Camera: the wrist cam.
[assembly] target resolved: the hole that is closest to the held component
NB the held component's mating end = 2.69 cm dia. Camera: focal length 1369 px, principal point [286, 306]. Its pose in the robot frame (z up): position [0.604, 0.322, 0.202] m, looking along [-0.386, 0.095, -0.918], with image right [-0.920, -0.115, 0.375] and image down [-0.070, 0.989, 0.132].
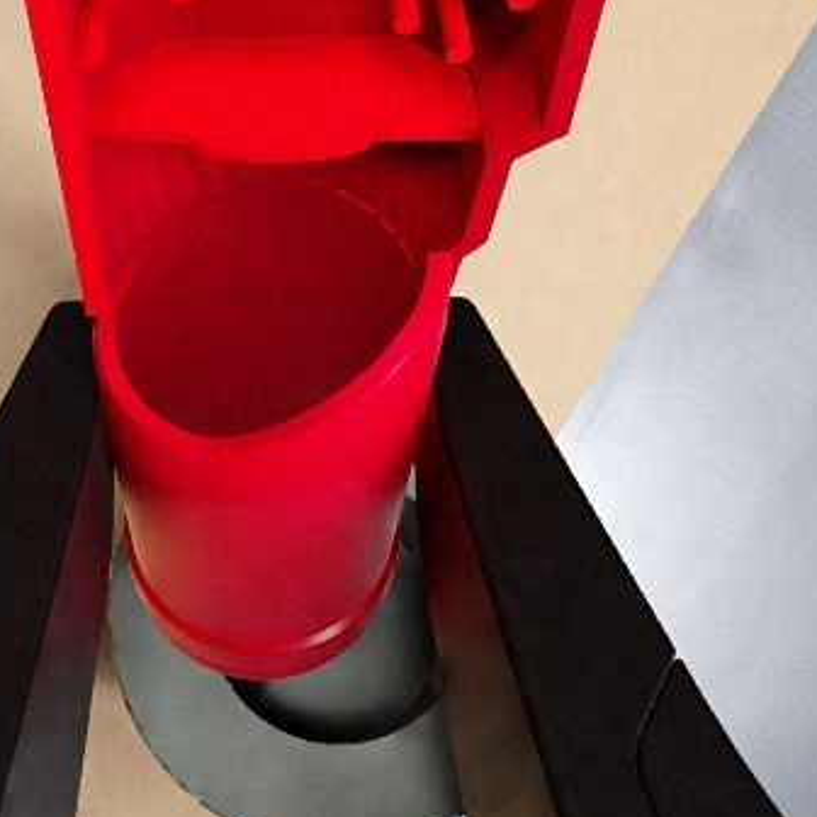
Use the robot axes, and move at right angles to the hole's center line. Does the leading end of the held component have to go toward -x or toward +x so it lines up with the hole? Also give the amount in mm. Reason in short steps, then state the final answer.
Move to the right ≈ 8.4 mm, along [-0.92, -0.11, 0.37]
Move toward the bottom of the picture ≈ 3.9 mm, along [0.05, 0.92, 0.40]
x: 8.4 × -0.92 + 3.9 × 0.05 = -7.5 mm
=> -x, 7.5 mm
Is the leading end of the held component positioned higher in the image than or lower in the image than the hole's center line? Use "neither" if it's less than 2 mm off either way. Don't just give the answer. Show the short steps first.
Leading end at [262, 556], hole at [338, 605]
Gap along the axis ≈ 12.4 mm
Pushed straight in, it lands at [263, 570]
Its miss has a component of 35.2 px toward the top of the picture
Scale that way ≈ 9.14 px/mm
Offset = 35.2 / 9.14 = 3.9 mm
=> Higher
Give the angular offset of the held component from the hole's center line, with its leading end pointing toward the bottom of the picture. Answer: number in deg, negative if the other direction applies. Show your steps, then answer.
Leading end at [262, 556]
50 mm back along its center line: [265, 293]
If it were straight, that would be at [258, 466]
The difference has a component of 178.5 px toward the top of the picture
At about 13.85 px/mm, that's 178.5 / 13.85 = 12.9 mm
Its back end leans asin(12.9 / 50) = 15° that way, so its leading end points toward the bottom of the picture
=> 15
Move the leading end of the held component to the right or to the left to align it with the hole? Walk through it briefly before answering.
Leading end at [262, 556], hole at [338, 605]
Gap along the axis ≈ 12.4 mm
Pushed straight in, it lands at [263, 570]
Its miss has a component of 75.3 px to the left
Scale that way ≈ 8.99 px/mm
Offset = 75.3 / 8.99 = 8.4 mm
=> Right
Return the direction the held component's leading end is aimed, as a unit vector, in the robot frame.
[-0.35, 0.61, -0.71]
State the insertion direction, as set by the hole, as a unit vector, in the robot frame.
[-0.38, 0.39, -0.84]
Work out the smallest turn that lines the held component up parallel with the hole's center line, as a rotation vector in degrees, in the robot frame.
[-14, -1, 6]
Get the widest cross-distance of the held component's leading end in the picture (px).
253 px
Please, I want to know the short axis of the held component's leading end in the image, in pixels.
238 px
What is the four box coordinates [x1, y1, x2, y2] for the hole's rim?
[206, 475, 470, 744]
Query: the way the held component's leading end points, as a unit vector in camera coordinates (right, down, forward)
[-0.02, 0.53, 0.85]
